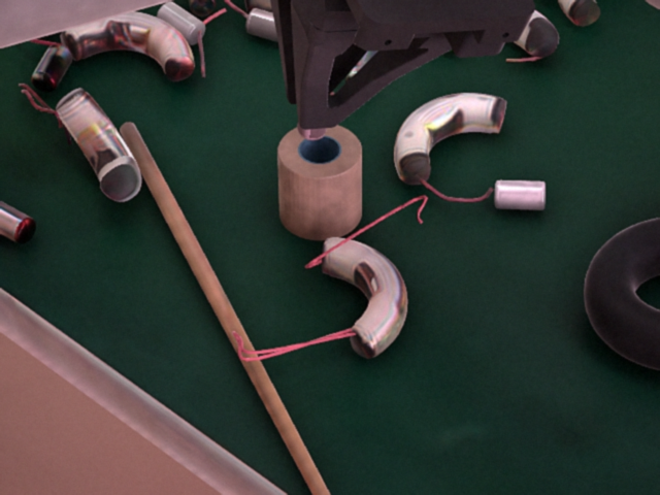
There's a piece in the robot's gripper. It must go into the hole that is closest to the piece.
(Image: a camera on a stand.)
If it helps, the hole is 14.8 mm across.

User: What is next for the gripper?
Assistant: Tilt the piece's rear end 5° left and 8° away from the camera, pivoting on its bottom. Shift the piece 2.9 mm right. Then push it straight in.
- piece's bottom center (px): (311, 130)
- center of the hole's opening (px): (319, 149)
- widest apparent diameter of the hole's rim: 40 px
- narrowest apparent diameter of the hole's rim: 26 px
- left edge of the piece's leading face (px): (297, 130)
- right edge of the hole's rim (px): (339, 149)
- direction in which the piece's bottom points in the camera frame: [-0.08, 0.62, 0.78]
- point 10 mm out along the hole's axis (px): (319, 129)
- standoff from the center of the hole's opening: 10.5 mm
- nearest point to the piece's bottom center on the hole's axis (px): (319, 128)
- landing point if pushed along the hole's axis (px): (312, 152)
